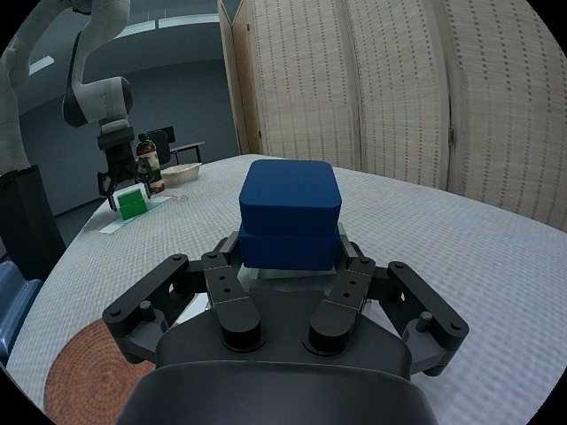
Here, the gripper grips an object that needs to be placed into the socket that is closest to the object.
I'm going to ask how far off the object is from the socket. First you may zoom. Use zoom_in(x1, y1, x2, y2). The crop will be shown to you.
zoom_in(190, 110, 410, 330)
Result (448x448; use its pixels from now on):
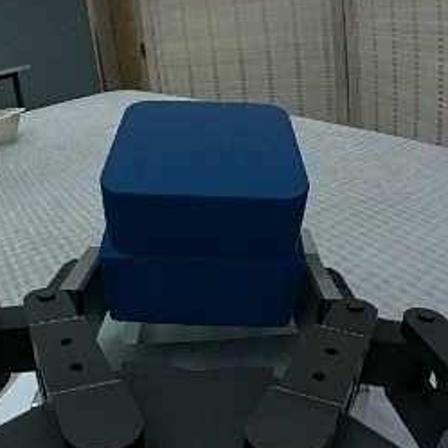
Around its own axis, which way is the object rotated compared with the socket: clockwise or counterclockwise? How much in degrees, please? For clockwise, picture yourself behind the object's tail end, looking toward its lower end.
0°
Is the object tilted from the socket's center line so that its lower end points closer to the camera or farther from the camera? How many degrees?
16° farther
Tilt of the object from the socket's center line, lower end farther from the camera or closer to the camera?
Farther
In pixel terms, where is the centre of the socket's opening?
[215, 286]
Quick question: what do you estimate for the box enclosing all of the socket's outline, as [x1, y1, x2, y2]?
[119, 241, 311, 344]
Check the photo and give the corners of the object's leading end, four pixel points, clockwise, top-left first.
[133, 207], [274, 212], [290, 327], [108, 320]
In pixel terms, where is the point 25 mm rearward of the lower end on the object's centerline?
[203, 211]
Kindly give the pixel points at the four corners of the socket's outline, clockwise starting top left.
[145, 252], [286, 241], [311, 331], [119, 344]
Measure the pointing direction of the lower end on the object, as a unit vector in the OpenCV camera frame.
[-0.01, 0.78, 0.62]
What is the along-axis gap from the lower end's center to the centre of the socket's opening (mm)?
13.7
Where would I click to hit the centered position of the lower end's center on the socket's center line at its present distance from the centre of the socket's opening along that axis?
[211, 257]
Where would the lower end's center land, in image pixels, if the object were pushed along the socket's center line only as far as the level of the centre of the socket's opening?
[205, 289]
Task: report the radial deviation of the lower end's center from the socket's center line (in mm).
4.1
